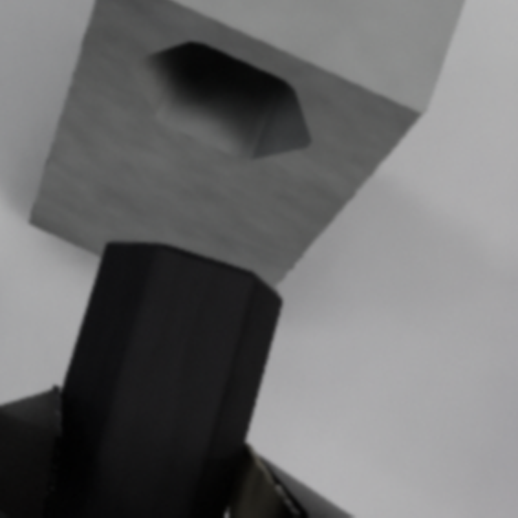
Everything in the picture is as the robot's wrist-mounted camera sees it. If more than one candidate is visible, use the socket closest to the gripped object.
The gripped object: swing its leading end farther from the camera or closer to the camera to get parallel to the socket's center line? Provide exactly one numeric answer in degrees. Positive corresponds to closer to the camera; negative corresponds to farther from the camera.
-14.5
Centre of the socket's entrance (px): (221,103)
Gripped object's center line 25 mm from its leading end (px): (136,473)

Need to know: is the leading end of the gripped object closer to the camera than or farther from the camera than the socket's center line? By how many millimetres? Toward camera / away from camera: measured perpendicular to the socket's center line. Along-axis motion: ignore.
Farther, 6.1 mm

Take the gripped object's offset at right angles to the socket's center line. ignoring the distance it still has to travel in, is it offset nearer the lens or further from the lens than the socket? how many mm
further from the lens, 6.1 mm

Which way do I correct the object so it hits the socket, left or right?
left
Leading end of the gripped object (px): (195,266)

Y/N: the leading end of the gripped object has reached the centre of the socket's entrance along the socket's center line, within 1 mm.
No
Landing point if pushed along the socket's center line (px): (248,141)
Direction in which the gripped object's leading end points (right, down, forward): [0.29, -0.93, 0.24]

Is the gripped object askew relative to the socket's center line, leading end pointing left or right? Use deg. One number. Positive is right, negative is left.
-6.9

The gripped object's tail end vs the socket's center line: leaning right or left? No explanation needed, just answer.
Right
